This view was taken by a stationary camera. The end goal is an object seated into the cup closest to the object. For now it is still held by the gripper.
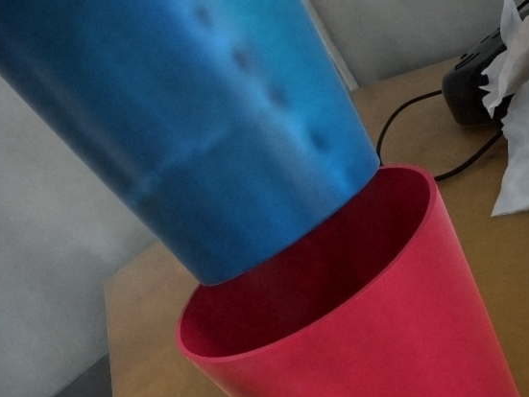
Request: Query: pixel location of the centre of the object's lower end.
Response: x=288, y=221
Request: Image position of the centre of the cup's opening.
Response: x=294, y=251
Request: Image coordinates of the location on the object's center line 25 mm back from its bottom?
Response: x=233, y=144
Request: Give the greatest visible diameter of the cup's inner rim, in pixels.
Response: 292
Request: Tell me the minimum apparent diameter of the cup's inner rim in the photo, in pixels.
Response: 110
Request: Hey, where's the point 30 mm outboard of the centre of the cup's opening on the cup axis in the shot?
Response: x=228, y=157
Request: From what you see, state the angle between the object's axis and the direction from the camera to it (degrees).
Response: 81
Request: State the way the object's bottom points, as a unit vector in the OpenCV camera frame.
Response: [0.58, 0.81, 0.13]
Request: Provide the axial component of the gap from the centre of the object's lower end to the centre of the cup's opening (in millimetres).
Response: 6.2
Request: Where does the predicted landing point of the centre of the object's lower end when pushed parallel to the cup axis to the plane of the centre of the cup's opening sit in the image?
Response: x=300, y=239
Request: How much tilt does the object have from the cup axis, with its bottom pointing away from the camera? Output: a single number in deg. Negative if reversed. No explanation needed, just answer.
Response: -9
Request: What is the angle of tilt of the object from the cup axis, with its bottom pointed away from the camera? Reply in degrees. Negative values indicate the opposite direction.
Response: -9
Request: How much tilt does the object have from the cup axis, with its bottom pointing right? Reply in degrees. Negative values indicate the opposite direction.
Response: 0
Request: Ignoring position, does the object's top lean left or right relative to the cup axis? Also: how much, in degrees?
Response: 0°
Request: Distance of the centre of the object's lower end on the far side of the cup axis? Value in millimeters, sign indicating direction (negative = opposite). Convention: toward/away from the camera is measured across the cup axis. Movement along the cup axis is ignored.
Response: 4.4
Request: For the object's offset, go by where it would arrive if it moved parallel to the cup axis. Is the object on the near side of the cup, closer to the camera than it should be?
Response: No
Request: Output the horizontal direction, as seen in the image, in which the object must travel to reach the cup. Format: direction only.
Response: left
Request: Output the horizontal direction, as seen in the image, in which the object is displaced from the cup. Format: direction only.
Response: right
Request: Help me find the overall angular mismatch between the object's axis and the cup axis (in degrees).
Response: 9
